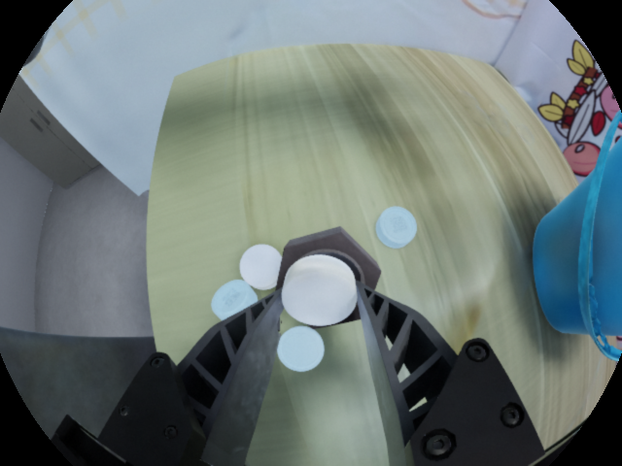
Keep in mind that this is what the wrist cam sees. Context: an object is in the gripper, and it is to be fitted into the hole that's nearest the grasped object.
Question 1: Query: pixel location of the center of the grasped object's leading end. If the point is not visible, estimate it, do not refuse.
[319, 284]

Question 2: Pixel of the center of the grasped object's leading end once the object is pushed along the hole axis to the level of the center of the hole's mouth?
[320, 279]

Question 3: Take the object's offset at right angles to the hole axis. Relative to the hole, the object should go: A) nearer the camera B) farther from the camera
B

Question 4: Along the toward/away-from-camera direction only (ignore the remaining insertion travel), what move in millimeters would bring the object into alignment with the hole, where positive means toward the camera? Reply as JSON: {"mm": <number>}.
{"mm": -3.2}

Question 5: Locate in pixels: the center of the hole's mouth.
[326, 286]

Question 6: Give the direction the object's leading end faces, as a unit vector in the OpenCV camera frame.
[0.06, -0.45, 0.89]

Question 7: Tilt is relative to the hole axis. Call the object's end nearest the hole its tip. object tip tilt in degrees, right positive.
-3

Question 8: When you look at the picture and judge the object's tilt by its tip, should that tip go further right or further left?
The tip should go further right.

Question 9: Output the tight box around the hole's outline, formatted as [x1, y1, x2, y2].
[290, 252, 362, 316]

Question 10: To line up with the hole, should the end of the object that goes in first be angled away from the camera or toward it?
away

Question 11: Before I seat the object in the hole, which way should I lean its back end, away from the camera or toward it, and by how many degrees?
Toward the camera, by 14 degrees.

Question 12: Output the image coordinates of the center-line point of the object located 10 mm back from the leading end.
[319, 298]
